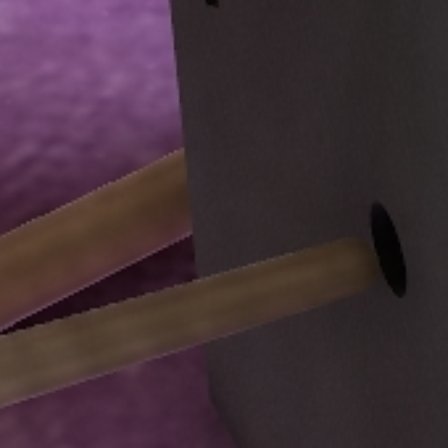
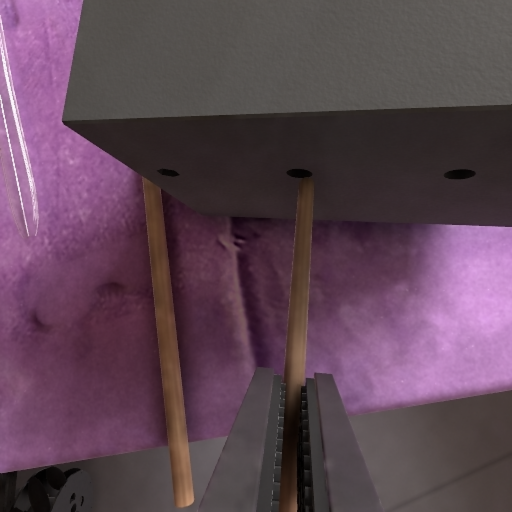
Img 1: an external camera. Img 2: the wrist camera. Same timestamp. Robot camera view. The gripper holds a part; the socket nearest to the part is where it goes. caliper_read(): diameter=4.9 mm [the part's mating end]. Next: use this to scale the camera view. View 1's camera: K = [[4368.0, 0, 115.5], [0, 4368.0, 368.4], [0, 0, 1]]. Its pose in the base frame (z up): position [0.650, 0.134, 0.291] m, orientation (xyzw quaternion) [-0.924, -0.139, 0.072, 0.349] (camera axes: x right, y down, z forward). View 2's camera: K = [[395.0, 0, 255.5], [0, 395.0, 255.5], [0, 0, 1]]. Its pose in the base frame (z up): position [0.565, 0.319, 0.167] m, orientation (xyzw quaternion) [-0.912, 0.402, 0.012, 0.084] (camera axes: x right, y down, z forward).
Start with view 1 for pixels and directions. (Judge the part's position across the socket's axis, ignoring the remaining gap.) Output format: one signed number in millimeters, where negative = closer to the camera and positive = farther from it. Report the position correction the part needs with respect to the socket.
2.9
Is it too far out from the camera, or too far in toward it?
Too far in toward the camera, 2.9 mm.
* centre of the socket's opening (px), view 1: (388, 249)
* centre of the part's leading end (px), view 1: (375, 258)
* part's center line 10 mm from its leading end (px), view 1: (244, 298)
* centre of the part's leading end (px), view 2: (306, 178)
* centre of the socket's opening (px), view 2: (299, 173)
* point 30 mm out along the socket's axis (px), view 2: (289, 281)
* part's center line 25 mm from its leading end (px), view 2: (300, 270)
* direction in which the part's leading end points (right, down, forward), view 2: [0.08, -0.99, 0.13]
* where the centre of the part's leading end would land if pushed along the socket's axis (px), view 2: (307, 171)
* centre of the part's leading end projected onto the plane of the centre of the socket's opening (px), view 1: (399, 251)
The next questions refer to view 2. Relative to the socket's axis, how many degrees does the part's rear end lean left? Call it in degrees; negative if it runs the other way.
-1
